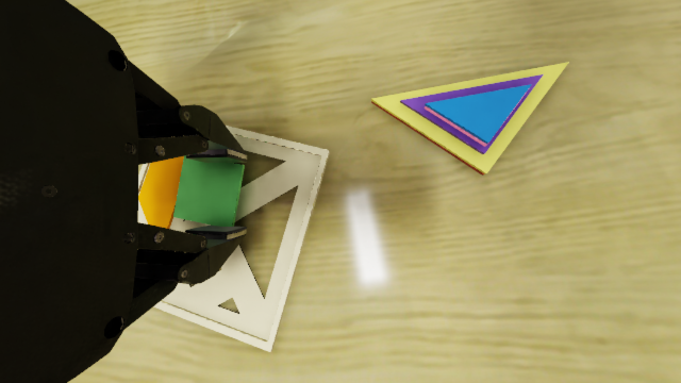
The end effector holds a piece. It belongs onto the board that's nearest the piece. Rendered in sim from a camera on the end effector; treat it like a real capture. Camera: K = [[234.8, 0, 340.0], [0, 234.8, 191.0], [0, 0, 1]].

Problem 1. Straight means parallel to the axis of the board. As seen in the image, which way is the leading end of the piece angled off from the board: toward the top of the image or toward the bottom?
top
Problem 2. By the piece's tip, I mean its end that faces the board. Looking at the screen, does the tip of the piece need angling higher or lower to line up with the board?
Lower
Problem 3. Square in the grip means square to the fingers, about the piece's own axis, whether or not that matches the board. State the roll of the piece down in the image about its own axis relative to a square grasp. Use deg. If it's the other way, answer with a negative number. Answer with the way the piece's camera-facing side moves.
+10
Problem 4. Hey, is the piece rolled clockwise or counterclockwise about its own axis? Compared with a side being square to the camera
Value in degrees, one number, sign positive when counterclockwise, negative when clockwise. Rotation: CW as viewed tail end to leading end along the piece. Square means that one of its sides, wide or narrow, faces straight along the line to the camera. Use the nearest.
-8
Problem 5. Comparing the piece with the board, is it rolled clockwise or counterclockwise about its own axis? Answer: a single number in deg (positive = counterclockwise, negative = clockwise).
+5
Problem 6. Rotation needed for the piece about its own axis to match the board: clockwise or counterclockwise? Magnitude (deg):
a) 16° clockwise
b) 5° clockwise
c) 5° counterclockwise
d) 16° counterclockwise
b
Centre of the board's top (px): [212, 219]
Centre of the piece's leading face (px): [209, 191]
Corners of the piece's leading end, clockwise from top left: [186, 155], [244, 165], [233, 228], [175, 216]
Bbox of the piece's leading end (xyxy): [175, 155, 244, 228]
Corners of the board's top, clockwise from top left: [165, 117], [322, 156], [268, 341], [107, 279]
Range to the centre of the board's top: 18.4 cm
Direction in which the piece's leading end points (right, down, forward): [0.12, 0.02, 0.99]
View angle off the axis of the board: 35°
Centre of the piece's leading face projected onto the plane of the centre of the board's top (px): [215, 192]
